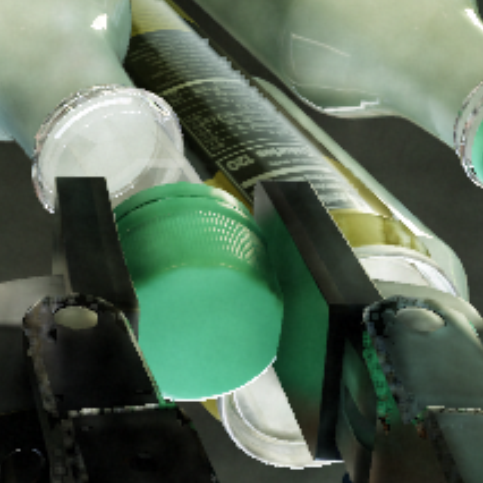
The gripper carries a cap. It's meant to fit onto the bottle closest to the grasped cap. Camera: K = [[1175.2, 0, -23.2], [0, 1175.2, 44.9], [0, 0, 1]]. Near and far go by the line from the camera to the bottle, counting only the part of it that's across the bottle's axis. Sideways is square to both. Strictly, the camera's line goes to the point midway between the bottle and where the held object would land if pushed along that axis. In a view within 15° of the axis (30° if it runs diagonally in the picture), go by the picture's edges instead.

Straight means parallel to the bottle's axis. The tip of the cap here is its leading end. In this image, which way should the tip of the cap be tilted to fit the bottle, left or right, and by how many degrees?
Left, 14 degrees
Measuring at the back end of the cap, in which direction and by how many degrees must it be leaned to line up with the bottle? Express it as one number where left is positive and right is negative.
-14°
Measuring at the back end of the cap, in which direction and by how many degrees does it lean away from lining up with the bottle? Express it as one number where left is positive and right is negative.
+14°
